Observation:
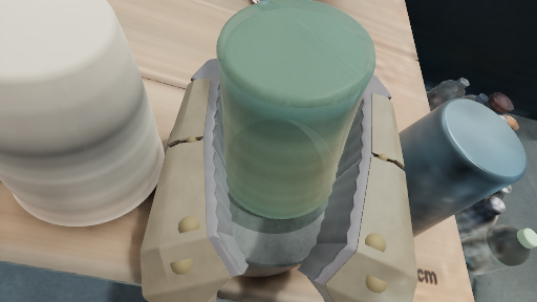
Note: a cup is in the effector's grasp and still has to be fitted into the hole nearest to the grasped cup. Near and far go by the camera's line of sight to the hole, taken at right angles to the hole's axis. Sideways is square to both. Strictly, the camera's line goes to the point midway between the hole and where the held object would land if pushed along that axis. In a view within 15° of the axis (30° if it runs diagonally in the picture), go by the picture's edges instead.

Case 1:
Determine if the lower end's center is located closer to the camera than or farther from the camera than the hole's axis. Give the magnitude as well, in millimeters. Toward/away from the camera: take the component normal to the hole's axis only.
2.9 mm closer

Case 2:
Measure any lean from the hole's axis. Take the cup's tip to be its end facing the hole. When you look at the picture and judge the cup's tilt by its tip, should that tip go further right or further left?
The tip should go further left.

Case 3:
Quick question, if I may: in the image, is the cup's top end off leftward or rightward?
It is off 13° leftward.
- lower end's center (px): (279, 162)
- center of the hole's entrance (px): (269, 161)
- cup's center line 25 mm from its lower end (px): (282, 138)
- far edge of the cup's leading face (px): (303, 122)
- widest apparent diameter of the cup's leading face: 118 px
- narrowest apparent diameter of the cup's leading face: 102 px
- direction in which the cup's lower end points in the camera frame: [-0.04, 0.53, 0.85]
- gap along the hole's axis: 9.5 mm
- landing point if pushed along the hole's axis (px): (274, 169)
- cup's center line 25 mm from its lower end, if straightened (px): (293, 140)
